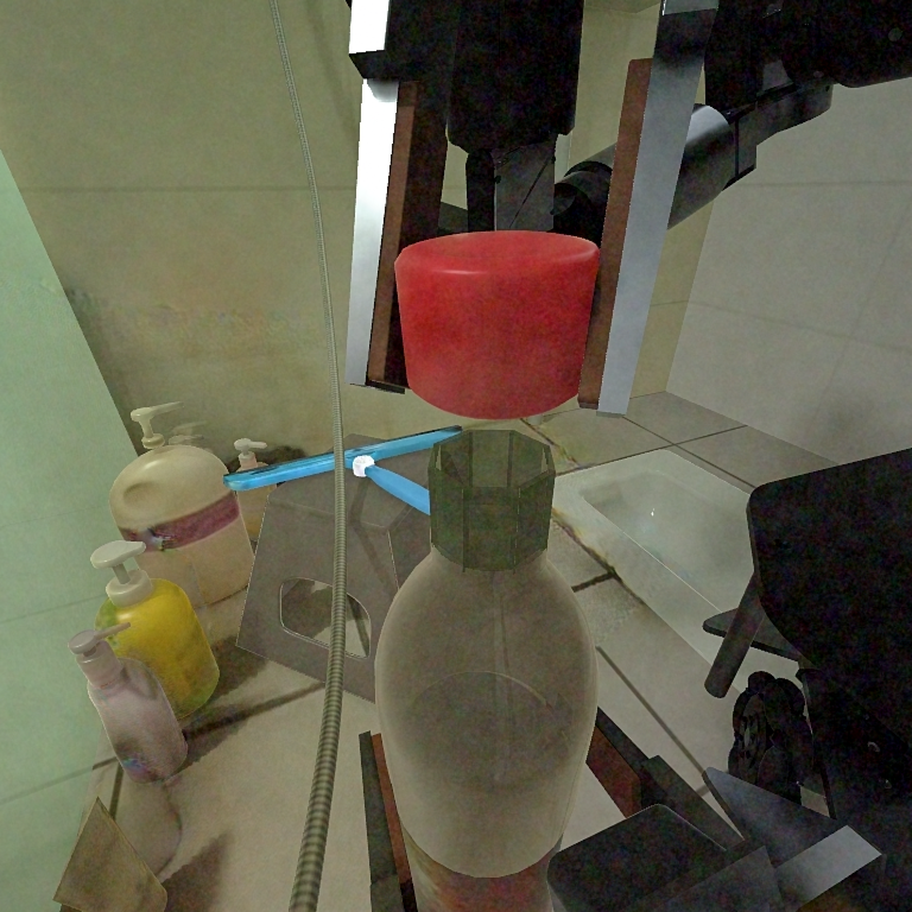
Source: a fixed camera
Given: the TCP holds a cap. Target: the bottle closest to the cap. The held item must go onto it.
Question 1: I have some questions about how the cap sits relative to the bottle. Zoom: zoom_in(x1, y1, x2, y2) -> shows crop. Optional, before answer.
zoom_in(350, 250, 700, 600)
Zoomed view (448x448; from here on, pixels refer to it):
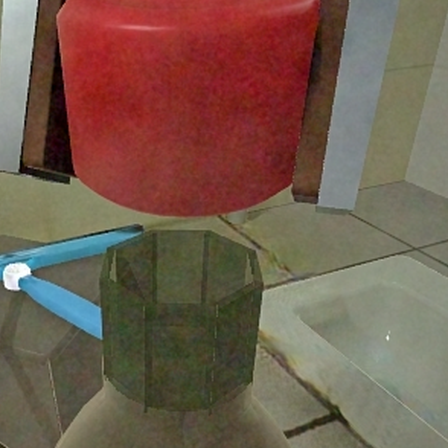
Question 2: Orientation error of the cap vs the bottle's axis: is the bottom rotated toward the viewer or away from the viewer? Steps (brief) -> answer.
If it were straight, the cap would be seen about 70° from end-on
It's seen about 65° from end-on
Its top leans 70 - 65 = 5° toward the viewer, so its bottom points away from the viewer
=> away
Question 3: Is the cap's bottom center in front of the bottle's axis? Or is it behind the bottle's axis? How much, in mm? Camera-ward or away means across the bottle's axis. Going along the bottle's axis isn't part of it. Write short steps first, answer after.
Bottom at (186, 168), bottle at (180, 263)
Gap along the axis ≈ 15.7 mm
Pushed straight on, it lands at (182, 265)
Its miss has a component of 2.1 px toward the viewer
Scale that way ≈ 3.19 px/mm
Offset = 2.1 / 3.19 = 0.7 mm
=> 0.7 mm in front
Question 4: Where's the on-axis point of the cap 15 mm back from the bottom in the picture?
(187, 59)
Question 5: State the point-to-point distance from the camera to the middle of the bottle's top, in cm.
8.9 cm
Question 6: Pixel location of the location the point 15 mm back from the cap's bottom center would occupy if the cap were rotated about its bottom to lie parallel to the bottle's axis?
(191, 56)
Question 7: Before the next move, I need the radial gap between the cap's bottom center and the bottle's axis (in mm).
0.7
